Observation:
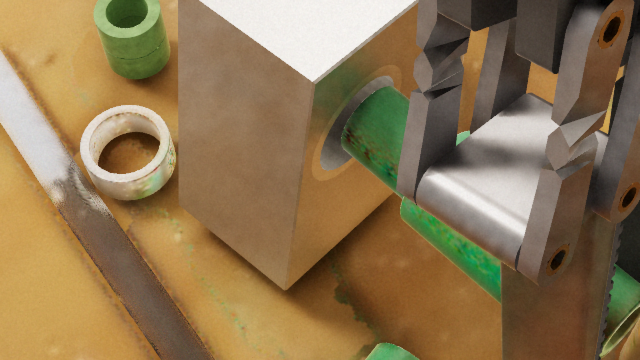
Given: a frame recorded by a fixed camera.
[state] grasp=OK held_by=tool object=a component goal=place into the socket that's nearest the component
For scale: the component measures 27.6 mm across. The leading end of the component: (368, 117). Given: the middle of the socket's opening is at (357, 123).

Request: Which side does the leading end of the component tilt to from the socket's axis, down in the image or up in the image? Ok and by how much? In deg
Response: Up, 3°

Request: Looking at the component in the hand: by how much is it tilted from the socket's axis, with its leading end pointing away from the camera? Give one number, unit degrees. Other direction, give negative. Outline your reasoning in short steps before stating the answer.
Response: If it were straight, the component would be seen about 70° from end-on
It's seen about 67° from end-on
Its back end leans 70 - 67 = 3° towards the camera, so its leading end points away from the camera
Answer: +3

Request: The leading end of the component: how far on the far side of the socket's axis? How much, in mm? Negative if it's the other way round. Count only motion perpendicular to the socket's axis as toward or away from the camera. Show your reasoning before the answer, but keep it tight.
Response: Leading end at (368, 117), socket at (357, 123)
Gap along the axis ≈ 2.6 mm
Pushed straight in, it lands at (360, 112)
Its miss has a component of 4.4 px towards the camera
Scale that way ≈ 1.36 px/mm
Offset = 4.4 / 1.36 = 3.2 mm
Answer: -3.2

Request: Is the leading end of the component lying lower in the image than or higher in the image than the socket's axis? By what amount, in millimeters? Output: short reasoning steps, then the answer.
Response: Leading end at (368, 117), socket at (357, 123)
Gap along the axis ≈ 2.6 mm
Pushed straight in, it lands at (360, 112)
Its miss has a component of 11.1 px up in the image
Scale that way ≈ 3.97 px/mm
Offset = 11.1 / 3.97 = 2.8 mm
Answer: Higher, 2.8 mm
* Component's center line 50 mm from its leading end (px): (520, 242)
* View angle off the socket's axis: 70°
